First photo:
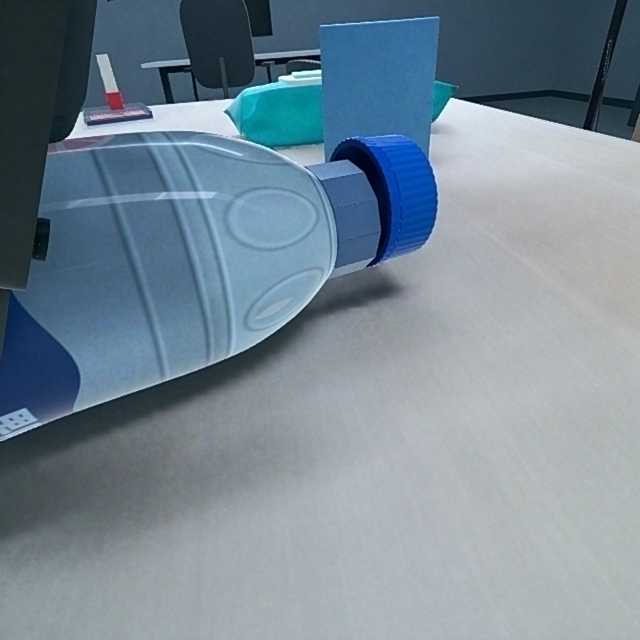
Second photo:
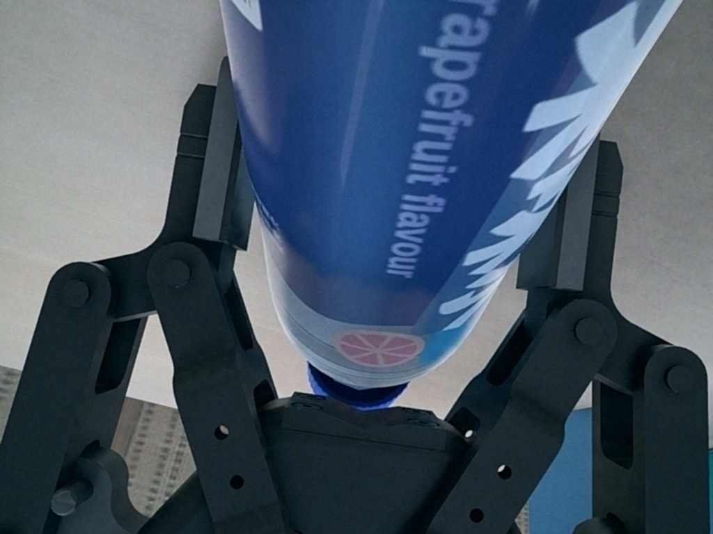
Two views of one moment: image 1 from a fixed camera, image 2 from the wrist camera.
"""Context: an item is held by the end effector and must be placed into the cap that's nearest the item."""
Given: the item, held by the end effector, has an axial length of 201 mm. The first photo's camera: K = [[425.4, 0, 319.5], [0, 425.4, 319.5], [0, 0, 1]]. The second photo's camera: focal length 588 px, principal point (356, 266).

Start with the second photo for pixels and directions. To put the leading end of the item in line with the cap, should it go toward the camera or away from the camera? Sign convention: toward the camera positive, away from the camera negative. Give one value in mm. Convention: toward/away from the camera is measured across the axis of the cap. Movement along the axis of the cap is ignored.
3
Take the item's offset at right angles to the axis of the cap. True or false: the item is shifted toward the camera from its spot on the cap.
False
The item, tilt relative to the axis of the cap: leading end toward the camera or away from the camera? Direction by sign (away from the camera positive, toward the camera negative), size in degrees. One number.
1
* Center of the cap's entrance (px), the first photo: (355, 205)
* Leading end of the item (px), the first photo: (347, 216)
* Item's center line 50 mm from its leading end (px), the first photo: (198, 250)
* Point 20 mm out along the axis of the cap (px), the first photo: (299, 217)
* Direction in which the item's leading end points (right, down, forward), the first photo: [0.86, -0.29, 0.42]
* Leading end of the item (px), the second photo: (363, 343)
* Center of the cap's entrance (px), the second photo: (361, 353)
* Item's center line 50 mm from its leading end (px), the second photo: (375, 282)
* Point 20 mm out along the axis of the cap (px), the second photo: (369, 333)
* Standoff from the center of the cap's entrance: 3 mm
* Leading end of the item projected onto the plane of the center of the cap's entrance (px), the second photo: (362, 346)
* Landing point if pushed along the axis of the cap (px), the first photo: (355, 214)
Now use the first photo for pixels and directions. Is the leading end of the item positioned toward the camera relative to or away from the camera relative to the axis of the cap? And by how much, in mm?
Away, 1 mm
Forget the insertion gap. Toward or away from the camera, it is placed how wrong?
Too far away from the camera
